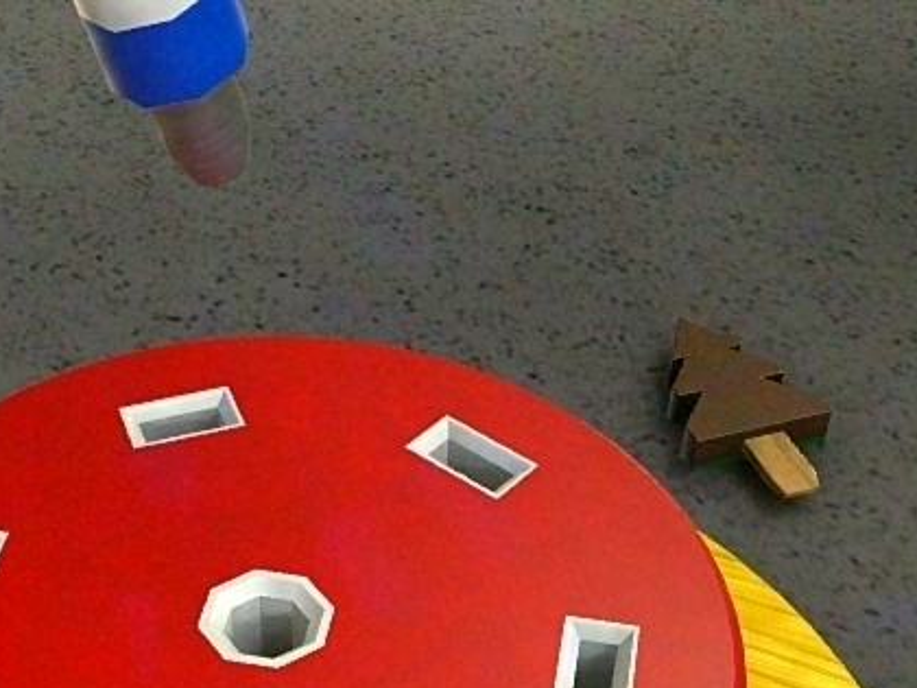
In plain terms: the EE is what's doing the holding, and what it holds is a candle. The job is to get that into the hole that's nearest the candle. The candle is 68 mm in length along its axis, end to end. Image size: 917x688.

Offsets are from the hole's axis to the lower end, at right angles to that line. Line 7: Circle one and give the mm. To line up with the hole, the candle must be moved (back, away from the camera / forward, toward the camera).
Forward, toward the camera, 7.9 mm
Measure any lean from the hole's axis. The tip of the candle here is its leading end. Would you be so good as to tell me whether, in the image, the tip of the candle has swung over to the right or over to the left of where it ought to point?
It has swung 15° over to the right.
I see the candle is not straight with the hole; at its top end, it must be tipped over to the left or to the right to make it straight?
It must be tipped to the right.
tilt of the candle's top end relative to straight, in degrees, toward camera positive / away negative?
+5°
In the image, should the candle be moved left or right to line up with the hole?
Right
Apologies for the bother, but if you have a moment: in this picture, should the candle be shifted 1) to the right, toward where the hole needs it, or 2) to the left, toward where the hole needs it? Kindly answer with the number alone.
1
